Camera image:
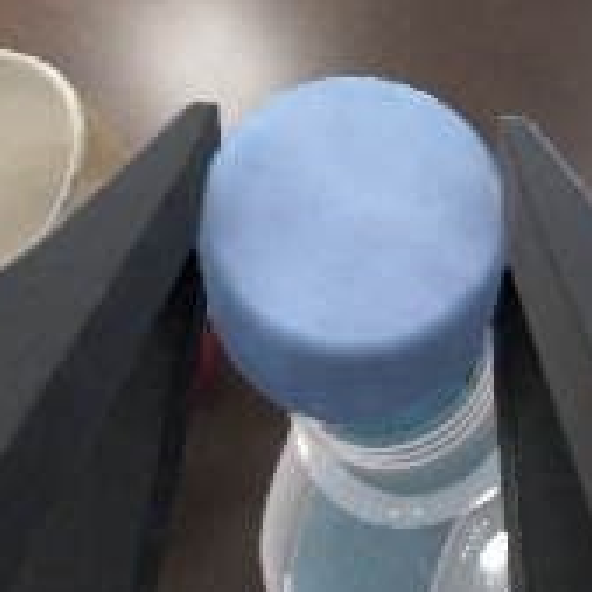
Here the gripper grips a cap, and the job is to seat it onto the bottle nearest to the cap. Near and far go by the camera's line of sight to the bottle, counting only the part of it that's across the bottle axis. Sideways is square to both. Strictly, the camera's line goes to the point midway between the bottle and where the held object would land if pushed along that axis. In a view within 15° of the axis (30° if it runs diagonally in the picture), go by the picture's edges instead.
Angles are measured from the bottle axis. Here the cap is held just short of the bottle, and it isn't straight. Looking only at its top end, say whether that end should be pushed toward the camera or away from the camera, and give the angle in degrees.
Away from the camera, 9.4°
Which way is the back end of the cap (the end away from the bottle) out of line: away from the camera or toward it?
Toward it
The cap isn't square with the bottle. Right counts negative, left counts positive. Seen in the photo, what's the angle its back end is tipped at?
-12.6°
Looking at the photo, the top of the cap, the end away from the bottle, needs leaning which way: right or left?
left
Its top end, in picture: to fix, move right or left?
left
